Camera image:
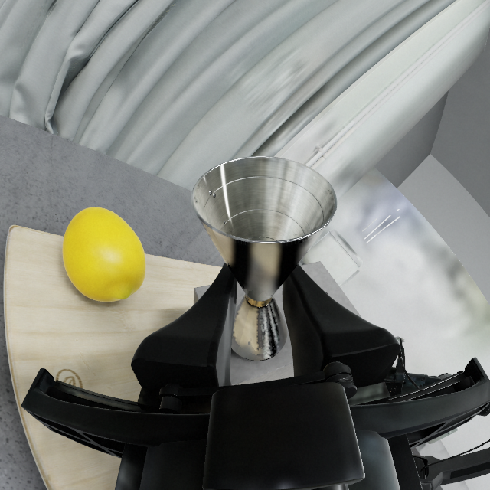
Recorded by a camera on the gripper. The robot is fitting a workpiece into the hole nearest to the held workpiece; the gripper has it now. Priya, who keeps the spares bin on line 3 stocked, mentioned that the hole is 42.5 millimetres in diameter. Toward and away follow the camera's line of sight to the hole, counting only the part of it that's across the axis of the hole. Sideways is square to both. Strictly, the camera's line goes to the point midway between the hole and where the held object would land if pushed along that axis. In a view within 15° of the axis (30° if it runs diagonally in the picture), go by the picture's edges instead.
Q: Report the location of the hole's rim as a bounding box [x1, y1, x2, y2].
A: [225, 308, 284, 360]
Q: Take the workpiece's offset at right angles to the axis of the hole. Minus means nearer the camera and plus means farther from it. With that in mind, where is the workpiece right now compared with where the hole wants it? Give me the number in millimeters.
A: -1.9 mm
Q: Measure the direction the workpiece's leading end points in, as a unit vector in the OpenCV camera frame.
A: [0.02, 0.67, 0.74]
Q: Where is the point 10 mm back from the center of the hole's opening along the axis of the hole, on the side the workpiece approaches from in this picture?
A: (258, 326)
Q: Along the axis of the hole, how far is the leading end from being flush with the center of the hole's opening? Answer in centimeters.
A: 0.58 cm
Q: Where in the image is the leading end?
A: (256, 331)
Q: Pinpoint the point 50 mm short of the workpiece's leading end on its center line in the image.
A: (259, 293)
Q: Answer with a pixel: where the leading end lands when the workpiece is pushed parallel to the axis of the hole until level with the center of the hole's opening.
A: (255, 335)
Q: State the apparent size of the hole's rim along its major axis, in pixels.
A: 60 px
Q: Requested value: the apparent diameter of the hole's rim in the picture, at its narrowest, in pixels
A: 51 px
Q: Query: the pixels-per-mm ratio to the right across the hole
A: 1.4
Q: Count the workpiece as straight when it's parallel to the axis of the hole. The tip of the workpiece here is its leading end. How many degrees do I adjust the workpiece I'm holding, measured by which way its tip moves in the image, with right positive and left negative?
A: -8°
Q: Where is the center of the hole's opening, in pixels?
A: (255, 333)
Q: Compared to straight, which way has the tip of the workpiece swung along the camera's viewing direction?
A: Away from the camera
